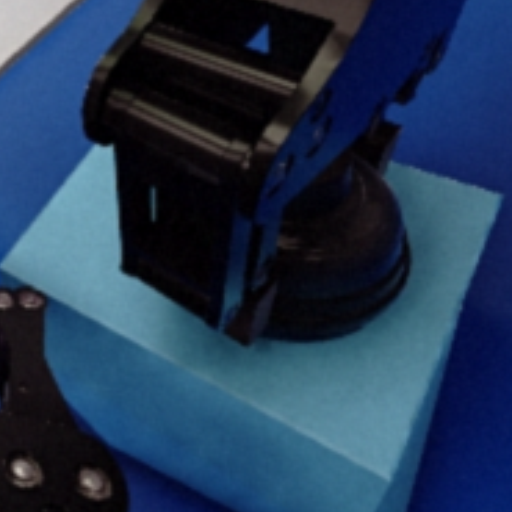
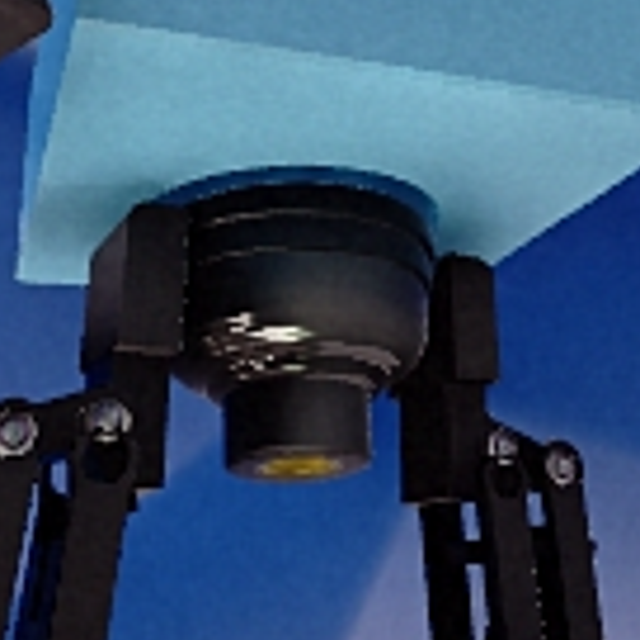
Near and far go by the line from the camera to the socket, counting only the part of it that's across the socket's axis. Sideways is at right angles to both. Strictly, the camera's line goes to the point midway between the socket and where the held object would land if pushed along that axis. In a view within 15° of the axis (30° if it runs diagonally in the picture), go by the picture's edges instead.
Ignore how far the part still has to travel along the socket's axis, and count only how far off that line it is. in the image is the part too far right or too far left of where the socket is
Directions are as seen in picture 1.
too far right
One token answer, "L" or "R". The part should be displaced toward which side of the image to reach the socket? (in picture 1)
L
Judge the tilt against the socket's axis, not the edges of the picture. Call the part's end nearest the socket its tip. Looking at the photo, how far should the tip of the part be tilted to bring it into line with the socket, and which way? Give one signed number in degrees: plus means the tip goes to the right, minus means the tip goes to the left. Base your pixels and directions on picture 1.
-5°
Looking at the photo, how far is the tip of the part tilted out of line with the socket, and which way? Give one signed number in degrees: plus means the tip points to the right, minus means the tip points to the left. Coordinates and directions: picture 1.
5°
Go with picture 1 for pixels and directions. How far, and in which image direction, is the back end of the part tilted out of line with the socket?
5° to the left
